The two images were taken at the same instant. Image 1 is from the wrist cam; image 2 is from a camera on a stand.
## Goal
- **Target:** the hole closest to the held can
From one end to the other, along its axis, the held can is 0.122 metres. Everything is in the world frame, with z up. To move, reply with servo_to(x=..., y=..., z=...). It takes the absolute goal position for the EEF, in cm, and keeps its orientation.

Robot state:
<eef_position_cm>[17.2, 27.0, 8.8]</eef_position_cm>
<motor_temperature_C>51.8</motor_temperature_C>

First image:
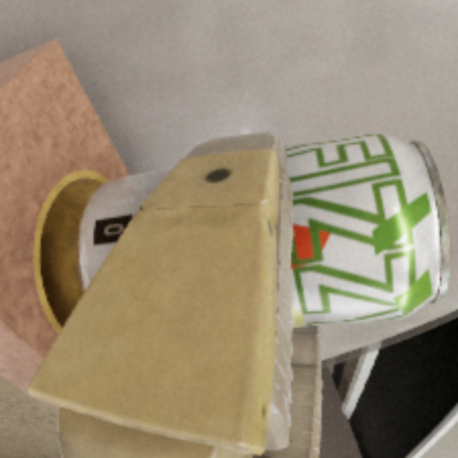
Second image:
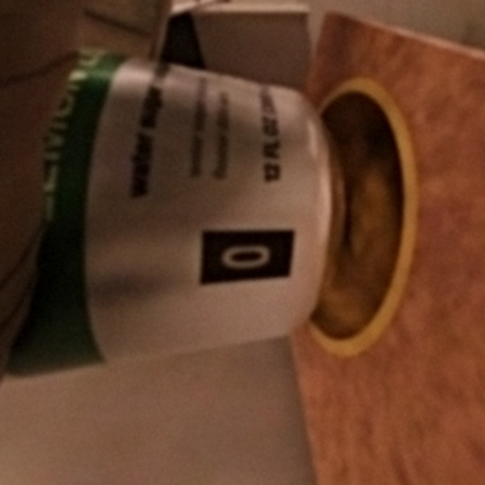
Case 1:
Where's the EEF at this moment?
[17.2, 27.0, 8.8]

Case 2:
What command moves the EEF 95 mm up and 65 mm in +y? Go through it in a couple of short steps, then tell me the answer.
Now at [17.2, 27.0, 8.8]
Move by [0.0, 6.5, 9.5]
x: 17.2 + 0.0 = 17.2
y: 27.0 + 6.5 = 33.5
z: 8.8 + 9.5 = 18.3
Final answer: servo_to(x=17.2, y=33.5, z=18.3)
